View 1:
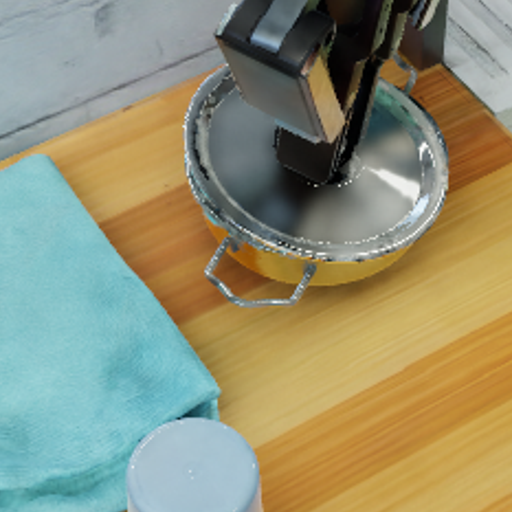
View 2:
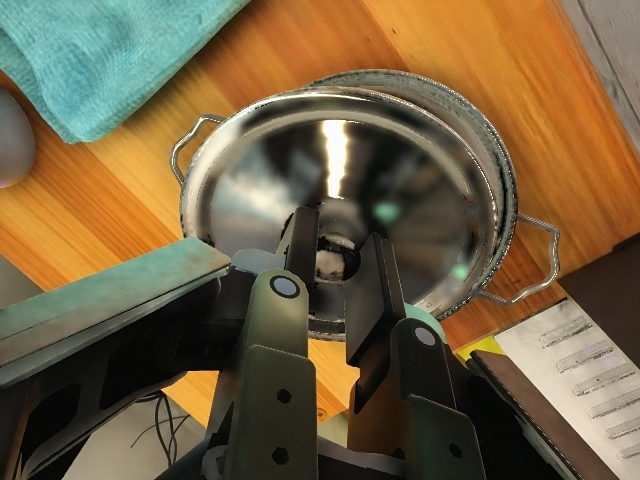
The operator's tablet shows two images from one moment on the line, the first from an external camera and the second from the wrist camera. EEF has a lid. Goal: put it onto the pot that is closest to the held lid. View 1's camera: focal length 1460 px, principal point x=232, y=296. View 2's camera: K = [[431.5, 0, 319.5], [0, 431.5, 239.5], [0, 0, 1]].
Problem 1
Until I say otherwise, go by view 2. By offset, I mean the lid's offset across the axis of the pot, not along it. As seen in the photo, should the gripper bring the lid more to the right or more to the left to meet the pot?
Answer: It should bring it more to the right.
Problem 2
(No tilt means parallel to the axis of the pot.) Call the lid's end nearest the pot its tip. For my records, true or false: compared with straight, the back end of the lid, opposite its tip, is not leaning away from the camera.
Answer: False
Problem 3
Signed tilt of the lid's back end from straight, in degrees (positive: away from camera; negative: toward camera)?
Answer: +13°
